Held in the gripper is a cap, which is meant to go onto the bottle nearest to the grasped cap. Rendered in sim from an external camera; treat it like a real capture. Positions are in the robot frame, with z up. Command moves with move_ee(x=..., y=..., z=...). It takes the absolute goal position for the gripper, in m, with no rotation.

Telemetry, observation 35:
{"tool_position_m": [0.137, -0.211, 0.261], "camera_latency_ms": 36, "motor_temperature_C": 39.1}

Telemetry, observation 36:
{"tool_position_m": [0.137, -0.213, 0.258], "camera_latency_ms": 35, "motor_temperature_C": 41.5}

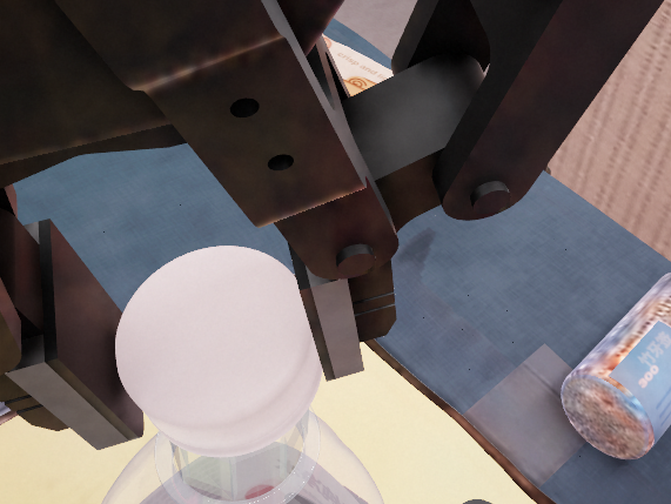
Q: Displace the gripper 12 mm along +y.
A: move_ee(x=0.137, y=-0.201, z=0.258)
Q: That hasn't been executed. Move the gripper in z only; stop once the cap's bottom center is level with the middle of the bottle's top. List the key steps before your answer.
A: Now at [0.137, -0.213, 0.258]
Move by [0.000, 0.000, -0.010]
x: 0.137 + 0.000 = 0.137
y: -0.213 + 0.000 = -0.213
z: 0.258 - 0.010 = 0.248
So: move_ee(x=0.137, y=-0.213, z=0.248)
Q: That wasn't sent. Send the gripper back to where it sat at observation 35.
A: move_ee(x=0.137, y=-0.211, z=0.261)
